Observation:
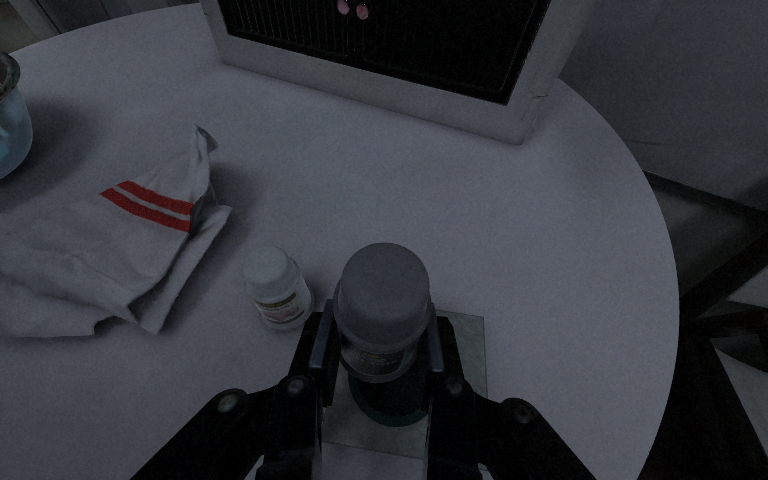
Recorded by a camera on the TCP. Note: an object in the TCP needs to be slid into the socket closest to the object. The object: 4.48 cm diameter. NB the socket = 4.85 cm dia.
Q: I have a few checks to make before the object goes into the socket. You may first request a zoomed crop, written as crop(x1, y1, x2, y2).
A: crop(220, 180, 440, 400)
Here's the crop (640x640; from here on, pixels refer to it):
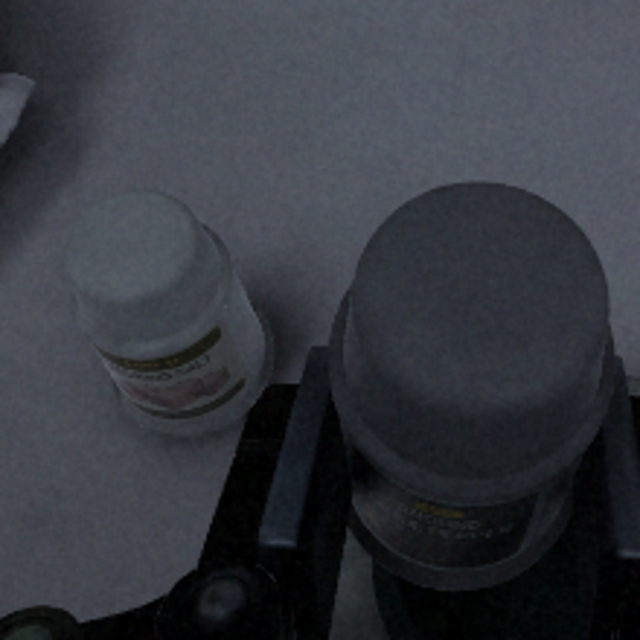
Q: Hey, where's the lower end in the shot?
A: (457, 454)
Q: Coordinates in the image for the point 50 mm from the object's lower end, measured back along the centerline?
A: (473, 346)
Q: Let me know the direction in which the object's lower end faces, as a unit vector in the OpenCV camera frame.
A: [-0.06, 0.55, 0.83]
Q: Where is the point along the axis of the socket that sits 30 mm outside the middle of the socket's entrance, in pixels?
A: (525, 521)
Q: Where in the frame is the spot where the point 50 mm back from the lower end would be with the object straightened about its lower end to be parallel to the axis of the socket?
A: (471, 340)
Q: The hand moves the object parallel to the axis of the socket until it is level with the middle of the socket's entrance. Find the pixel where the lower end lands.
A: (450, 509)
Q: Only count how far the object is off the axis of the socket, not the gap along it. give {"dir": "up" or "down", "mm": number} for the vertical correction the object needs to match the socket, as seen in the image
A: {"dir": "down", "mm": 9}
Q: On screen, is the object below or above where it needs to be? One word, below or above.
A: above
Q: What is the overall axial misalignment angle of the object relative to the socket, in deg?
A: 1°
